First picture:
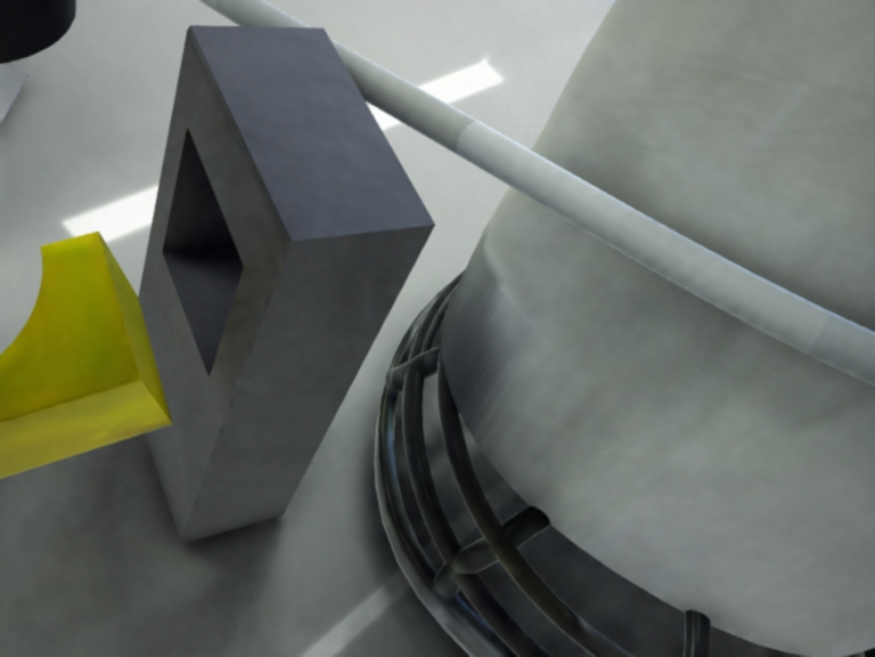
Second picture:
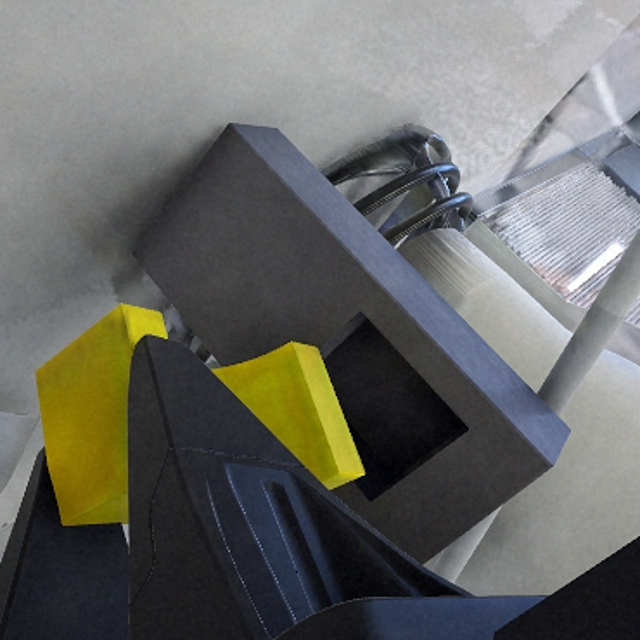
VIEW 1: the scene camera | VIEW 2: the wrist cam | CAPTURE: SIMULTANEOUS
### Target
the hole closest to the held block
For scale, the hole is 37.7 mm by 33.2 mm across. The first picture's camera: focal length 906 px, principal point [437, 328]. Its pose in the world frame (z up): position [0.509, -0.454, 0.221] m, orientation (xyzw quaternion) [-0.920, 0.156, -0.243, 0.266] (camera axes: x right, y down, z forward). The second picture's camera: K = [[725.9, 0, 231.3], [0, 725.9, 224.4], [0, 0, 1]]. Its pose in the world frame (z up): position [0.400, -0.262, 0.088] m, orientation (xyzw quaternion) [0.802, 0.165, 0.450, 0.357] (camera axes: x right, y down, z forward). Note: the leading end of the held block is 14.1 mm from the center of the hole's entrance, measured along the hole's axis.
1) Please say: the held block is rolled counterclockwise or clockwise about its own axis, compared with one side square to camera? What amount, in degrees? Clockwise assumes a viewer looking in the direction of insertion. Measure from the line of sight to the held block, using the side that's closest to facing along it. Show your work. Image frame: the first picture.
Across its leading end, its midline runs from [121, 267] to [158, 402]
Square to the camera, that would run from [116, 260] to [162, 405]
So it's rolled about 22° counterclockwise
Final answer: 22° counterclockwise
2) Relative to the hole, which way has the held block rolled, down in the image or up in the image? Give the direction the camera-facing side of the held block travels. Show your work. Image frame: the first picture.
Across its leading end, its midline runs from [121, 267] to [158, 402]
Matched to the hole, that would run from [124, 274] to [155, 397]
So it's rolled about 11° down in the image
Final answer: Down
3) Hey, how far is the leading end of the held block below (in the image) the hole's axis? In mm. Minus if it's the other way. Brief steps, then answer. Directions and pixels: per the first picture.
Leading end at [139, 333], hole at [198, 256]
Gap along the axis ≈ 14.1 mm
Pushed straight in, it lands at [211, 322]
Its miss has a component of 66.4 px down in the image
Scale that way ≈ 5.11 px/mm
Offset = 66.4 / 5.11 = 13.0 mm
Final answer: 13.0
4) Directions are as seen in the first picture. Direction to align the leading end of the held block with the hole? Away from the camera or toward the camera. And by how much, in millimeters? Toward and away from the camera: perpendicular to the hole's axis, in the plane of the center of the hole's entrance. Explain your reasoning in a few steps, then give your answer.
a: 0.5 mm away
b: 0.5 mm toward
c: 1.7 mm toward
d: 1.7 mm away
The first picture: leading end at [139, 333], hole at [198, 256]
The second picture: leading end at [295, 431], hole at [366, 407]
Let g be the gap along the axis, d the offset away from the first picture's camera, and s the offset downward in the first picture
s ≈ 13.0 mm
In the first picture it looks 12.7 mm out along the axis: 0.95 g + 0.31 d - 0.01 s = 12.7
In the second picture it looks -4.9 mm across the axis (down is positive): -0.87 d - 0.49 s = -4.9
Solving: g = 14.1 mm, d = -1.7 mm
Final answer: d
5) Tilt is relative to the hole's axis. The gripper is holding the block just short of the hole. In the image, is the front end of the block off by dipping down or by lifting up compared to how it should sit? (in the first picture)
up
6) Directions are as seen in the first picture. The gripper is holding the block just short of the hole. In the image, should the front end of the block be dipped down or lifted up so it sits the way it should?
down
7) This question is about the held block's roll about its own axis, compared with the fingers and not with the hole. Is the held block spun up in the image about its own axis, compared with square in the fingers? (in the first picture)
No
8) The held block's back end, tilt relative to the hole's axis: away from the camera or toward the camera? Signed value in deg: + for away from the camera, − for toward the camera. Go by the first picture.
20
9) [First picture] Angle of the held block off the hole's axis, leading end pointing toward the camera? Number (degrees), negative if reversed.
20
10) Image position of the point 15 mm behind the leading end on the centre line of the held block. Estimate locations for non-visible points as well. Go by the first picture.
[58, 357]
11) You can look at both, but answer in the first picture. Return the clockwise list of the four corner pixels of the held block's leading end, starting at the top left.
[100, 230], [139, 299], [173, 424], [139, 377]
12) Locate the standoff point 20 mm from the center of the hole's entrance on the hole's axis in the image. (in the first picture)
[93, 269]
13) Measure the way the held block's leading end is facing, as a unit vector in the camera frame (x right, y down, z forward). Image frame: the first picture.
[0.94, -0.29, 0.20]
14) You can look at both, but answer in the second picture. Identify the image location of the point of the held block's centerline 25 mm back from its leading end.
[225, 425]
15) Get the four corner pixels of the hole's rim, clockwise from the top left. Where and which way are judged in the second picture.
[358, 307], [469, 428], [374, 507], [278, 389]
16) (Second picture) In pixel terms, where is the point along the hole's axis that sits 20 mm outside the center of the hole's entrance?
[332, 431]
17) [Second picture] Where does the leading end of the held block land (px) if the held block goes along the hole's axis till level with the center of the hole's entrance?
[321, 415]
